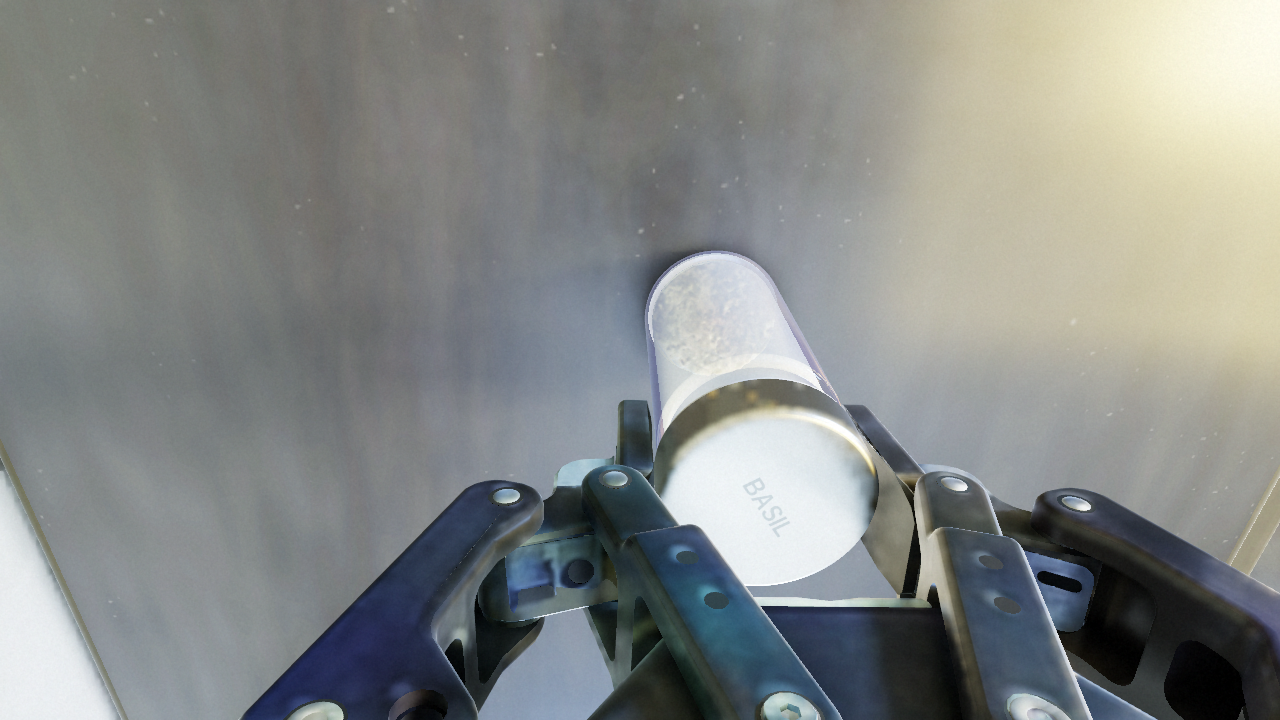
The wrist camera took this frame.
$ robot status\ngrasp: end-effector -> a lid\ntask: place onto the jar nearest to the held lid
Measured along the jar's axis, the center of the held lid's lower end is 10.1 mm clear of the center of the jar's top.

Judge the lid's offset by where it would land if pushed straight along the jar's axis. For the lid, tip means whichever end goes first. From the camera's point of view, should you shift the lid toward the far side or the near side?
The far side
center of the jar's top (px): (751, 442)
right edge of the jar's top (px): (842, 417)
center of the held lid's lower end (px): (756, 465)
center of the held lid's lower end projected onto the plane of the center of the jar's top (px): (748, 439)

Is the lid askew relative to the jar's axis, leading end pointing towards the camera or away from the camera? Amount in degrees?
towards, 1°
